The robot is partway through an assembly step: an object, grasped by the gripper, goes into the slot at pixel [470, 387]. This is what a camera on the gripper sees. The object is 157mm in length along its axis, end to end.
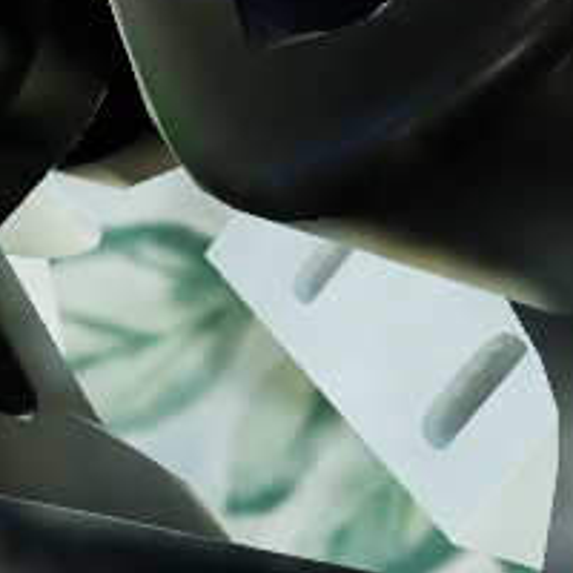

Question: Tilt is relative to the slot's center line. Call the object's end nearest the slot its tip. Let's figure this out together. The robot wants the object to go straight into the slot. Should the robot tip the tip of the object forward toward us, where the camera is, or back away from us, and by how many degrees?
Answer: Back away from us, 15 degrees.
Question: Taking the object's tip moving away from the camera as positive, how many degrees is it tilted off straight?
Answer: -15°
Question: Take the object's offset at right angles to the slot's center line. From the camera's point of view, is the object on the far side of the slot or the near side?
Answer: The far side
